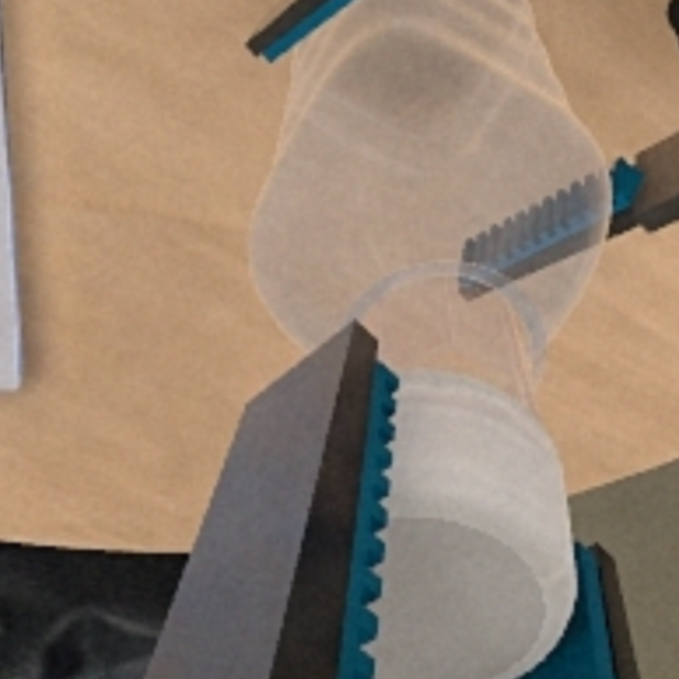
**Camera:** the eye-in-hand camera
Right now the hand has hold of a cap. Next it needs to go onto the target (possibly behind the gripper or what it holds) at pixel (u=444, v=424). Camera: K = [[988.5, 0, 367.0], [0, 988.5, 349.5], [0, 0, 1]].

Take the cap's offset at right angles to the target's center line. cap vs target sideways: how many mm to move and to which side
3 mm, right
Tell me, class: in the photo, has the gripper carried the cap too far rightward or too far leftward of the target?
It has carried it too far leftward.
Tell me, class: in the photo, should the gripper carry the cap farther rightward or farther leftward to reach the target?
It should carry it farther rightward.
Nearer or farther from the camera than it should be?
nearer
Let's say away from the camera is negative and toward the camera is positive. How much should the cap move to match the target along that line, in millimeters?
-8 mm
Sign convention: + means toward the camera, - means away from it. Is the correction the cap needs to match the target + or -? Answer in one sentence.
The correction is -.
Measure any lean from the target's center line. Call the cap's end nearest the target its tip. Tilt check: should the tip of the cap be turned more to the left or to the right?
left
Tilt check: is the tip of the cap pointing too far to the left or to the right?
right
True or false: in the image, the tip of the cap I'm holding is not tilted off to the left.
True
